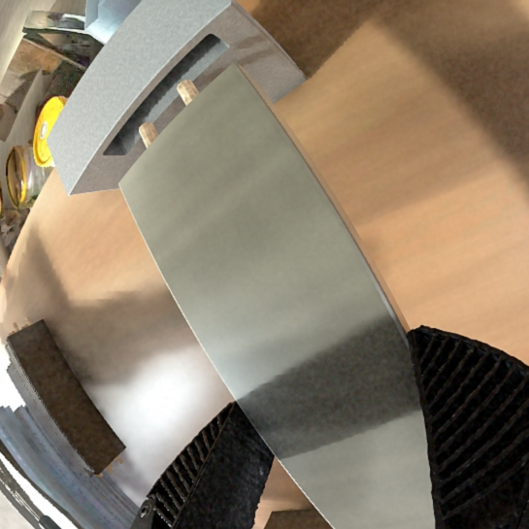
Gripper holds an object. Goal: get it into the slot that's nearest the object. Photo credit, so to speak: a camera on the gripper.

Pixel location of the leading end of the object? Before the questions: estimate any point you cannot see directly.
(163, 105)
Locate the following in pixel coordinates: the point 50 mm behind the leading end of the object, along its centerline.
(225, 218)
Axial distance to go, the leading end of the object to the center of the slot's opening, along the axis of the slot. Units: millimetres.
5.8 mm
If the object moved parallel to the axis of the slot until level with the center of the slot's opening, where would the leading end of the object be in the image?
(157, 95)
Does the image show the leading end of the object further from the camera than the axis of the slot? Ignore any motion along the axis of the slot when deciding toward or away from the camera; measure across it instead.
No
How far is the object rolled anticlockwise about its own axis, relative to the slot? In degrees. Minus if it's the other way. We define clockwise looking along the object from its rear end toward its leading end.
0
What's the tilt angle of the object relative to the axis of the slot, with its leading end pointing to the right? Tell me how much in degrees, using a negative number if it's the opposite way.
2
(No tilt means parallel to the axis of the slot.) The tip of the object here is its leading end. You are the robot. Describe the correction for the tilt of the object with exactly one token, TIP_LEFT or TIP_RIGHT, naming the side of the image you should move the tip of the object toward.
TIP_LEFT
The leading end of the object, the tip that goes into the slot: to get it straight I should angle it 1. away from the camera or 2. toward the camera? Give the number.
2
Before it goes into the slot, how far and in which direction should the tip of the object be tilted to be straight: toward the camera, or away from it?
5° toward the camera
